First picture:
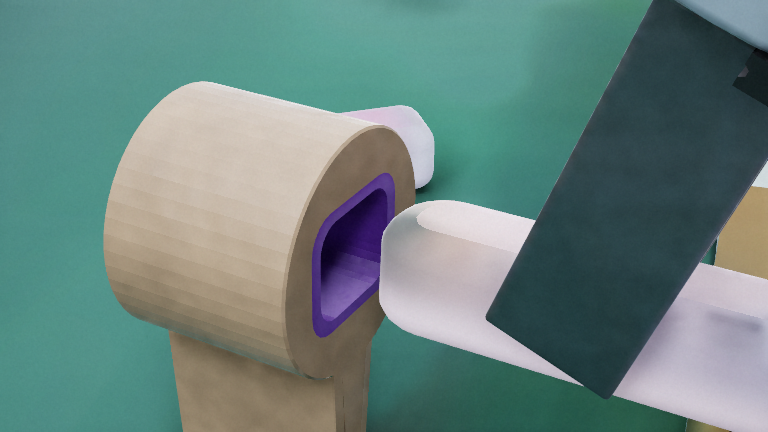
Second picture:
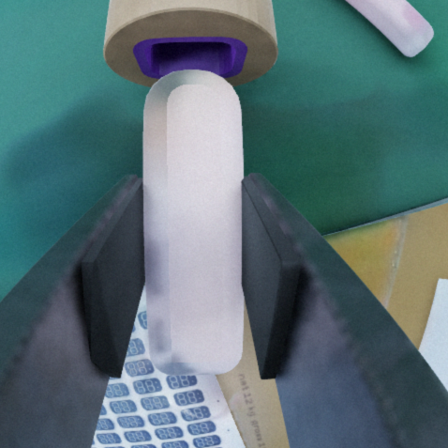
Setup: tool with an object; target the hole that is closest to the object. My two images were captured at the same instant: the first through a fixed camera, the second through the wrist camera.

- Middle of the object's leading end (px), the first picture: (389, 253)
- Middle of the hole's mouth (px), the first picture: (355, 254)
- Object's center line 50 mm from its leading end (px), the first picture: (596, 311)
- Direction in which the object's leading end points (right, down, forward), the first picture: [-0.88, -0.24, 0.41]
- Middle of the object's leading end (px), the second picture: (191, 79)
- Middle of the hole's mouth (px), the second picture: (190, 60)
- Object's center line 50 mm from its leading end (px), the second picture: (193, 229)
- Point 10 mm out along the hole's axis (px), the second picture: (190, 85)
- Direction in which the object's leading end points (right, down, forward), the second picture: [-0.01, -1.00, -0.03]
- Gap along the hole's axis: 9 mm
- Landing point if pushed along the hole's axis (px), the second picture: (191, 56)
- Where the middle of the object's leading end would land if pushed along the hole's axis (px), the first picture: (355, 243)

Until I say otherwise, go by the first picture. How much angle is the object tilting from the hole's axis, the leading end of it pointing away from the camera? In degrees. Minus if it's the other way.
-0.4

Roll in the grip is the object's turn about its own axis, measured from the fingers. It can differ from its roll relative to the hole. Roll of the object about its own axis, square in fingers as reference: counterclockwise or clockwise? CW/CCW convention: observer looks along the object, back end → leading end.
Clockwise

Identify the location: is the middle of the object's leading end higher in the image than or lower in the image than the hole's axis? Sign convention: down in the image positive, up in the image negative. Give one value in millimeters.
-2

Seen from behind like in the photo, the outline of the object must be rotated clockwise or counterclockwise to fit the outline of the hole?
counterclockwise

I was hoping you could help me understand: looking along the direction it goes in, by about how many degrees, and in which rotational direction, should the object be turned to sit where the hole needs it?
4.1° counterclockwise

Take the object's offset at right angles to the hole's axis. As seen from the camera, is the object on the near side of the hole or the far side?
near

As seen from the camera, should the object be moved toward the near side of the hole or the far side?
far

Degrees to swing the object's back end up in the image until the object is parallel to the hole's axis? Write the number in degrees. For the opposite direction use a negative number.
-0.7

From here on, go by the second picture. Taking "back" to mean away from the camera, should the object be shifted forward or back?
back

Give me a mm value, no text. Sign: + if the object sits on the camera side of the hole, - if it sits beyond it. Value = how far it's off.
3

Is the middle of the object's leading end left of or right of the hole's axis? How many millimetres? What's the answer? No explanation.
0 mm

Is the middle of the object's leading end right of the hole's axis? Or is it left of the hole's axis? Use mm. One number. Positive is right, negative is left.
0
